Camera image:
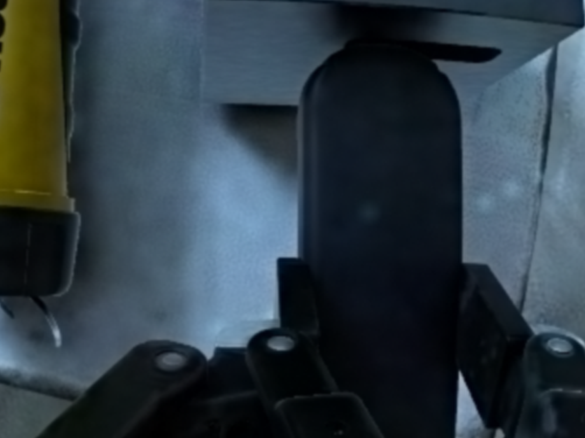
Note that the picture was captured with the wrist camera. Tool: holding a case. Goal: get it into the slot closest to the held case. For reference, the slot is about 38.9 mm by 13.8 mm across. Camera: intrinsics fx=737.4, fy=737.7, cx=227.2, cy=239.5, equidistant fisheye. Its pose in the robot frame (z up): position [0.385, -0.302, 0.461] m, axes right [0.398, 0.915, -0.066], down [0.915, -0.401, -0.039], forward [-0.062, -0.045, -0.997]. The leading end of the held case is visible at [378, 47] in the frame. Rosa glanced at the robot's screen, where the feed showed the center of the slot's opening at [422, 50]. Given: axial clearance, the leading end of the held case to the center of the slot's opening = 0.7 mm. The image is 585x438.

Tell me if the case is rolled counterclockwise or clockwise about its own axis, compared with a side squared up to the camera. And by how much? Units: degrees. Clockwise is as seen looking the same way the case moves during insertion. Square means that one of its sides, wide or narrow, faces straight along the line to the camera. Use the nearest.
clockwise, 17°

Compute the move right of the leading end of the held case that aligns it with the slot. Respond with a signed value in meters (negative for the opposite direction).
0.0107

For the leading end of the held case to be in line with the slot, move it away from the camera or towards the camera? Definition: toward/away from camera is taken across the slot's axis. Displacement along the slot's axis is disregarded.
away

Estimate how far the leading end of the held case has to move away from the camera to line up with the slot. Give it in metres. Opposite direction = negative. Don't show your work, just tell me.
0.0056

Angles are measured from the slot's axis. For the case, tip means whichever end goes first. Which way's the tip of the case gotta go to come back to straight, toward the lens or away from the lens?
Away

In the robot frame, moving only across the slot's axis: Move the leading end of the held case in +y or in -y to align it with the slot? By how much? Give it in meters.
+y, 0.0104 m

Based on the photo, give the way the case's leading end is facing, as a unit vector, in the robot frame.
[-0.91, 0.40, 0.05]

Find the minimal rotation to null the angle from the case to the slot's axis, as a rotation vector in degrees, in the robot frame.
[-1, -3, -1]

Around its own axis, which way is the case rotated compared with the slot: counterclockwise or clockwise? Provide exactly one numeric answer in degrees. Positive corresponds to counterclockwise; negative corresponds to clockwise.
-3

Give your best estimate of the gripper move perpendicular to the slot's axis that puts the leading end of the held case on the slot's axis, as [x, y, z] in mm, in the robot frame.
[4.7, 10.4, -3.7]

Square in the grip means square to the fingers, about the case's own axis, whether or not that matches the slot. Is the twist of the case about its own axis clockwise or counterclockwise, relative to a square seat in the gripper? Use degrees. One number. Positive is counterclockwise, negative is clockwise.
-6

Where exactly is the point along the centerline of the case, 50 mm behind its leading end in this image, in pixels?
[380, 261]

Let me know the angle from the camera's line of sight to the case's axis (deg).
76°

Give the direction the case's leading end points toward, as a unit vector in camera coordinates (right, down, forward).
[0.00, -1.00, -0.02]

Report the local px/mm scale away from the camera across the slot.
1.2

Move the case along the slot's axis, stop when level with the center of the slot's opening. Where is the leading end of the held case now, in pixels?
[377, 44]
